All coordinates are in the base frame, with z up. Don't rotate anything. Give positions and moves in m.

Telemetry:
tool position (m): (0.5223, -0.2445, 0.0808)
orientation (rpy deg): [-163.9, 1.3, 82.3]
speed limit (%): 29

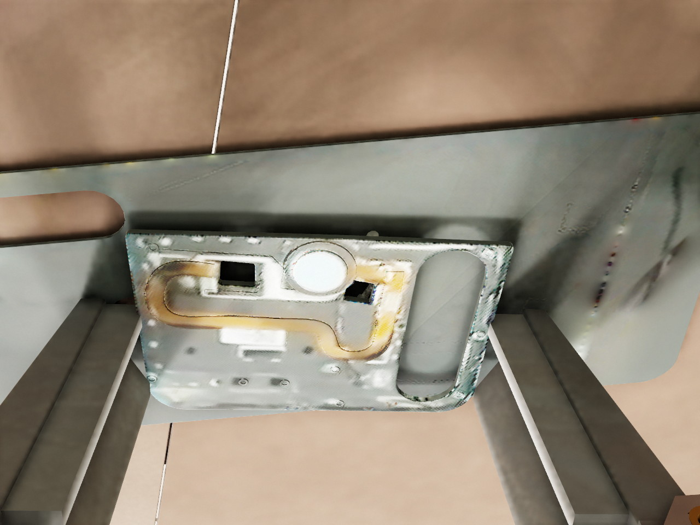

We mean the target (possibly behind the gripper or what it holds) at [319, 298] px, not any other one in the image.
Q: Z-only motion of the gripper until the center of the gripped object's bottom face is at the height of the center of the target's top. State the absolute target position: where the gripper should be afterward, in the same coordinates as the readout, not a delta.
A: (0.5223, -0.2445, 0.0770)
